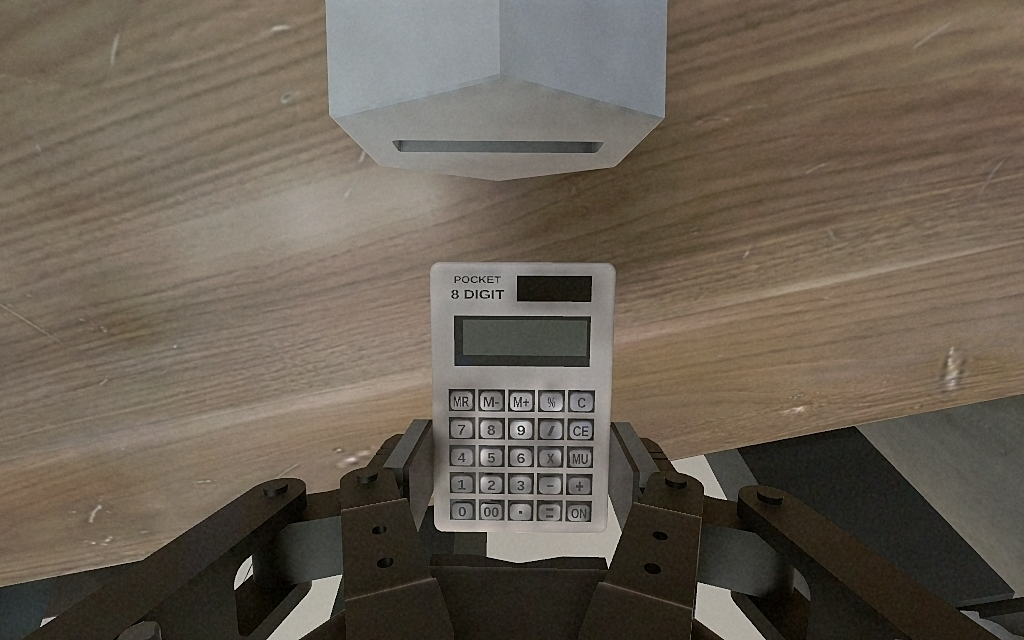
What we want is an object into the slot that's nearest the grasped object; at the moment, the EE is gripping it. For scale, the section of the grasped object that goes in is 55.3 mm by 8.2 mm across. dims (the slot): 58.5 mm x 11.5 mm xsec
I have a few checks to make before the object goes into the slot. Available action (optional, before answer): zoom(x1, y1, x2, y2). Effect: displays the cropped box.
zoom(250, 30, 780, 560)
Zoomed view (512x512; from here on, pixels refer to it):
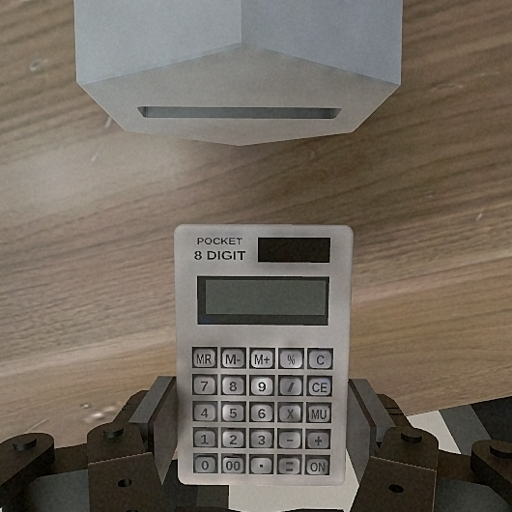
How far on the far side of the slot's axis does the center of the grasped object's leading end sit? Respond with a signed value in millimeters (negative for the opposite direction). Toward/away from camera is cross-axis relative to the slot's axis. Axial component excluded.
5.6
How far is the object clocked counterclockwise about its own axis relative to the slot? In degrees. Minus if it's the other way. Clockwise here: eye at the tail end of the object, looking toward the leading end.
3
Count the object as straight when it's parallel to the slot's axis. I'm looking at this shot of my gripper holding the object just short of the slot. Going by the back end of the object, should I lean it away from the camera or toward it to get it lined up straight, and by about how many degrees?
Toward the camera, 2°
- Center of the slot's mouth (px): (240, 113)
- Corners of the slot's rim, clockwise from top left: (135, 106), (343, 107), (334, 118), (144, 117)
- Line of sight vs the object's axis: 90 deg
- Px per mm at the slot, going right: 3.4
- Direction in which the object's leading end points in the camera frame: [0.00, -0.99, -0.12]
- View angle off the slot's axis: 74 deg
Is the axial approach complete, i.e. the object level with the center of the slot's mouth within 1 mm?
No
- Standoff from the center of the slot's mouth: 32.4 mm
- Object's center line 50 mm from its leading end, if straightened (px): (263, 381)
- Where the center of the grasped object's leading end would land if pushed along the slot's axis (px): (263, 118)
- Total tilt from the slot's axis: 2 deg
